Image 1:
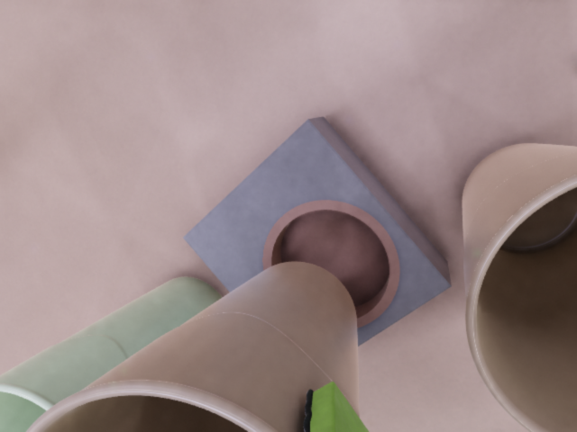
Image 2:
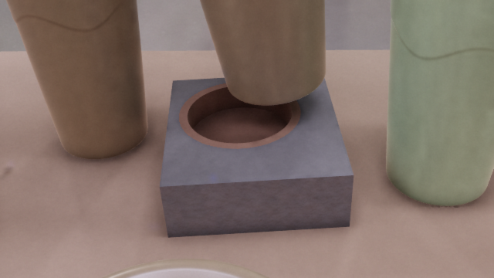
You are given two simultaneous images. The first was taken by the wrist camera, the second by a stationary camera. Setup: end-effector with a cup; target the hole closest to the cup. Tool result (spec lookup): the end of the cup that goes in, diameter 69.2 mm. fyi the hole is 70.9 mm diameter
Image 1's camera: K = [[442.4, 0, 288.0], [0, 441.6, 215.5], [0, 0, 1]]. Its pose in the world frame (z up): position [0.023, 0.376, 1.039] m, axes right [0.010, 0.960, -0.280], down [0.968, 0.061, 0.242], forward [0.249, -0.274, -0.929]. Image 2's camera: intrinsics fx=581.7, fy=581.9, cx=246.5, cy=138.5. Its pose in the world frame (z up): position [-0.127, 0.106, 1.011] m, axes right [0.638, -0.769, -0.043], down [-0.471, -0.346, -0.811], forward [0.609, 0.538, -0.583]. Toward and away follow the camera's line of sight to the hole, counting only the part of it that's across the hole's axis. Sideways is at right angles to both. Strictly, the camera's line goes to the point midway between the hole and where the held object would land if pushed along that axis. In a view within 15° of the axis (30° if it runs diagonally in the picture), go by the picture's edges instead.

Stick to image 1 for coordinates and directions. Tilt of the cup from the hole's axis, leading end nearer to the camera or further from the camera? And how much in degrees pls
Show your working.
Leading end at (298, 317)
50 mm back along its center line: (277, 355)
If it were straight, that would be at (270, 365)
The difference has a component of 11.6 px nearer to the camera
At about 1.79 px/mm, that's 11.6 / 1.79 = 6.5 mm
Its back end leans asin(6.5 / 50) = 7° that way, so its leading end points further from the camera
So: Further, 7°
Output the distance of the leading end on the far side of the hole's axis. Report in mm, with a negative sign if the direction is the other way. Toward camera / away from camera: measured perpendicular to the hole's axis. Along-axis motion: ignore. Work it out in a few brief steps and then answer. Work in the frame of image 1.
Image 1: leading end at (298, 317), hole at (328, 267)
Image 2: leading end at (276, 77), hole at (239, 112)
Let g be the gap along the axis, d the offset away from image 1's camera, and s the offset to the right in image 1
s ≈ -1.0 mm
In image 1 it looks 33.0 mm out along the axis: 0.4 g + 0.92 d = 33.0
In image 2 it looks 21.6 mm out along the axis: 0.84 g + 0.2 d + 0.51 s = 21.6
Solving: g = 19.8 mm, d = 27.2 mm
So: +27.2
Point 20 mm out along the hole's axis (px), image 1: (321, 280)
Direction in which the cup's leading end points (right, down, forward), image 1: [0.21, -0.14, 0.97]
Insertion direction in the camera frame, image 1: [0.28, -0.24, 0.93]
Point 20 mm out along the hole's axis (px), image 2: (238, 86)
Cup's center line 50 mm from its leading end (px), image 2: (265, 10)
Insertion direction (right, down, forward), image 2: [0.04, 0.81, 0.58]
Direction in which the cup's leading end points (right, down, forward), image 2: [0.17, 0.78, 0.61]
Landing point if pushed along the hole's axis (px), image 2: (276, 103)
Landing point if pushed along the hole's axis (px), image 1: (306, 302)
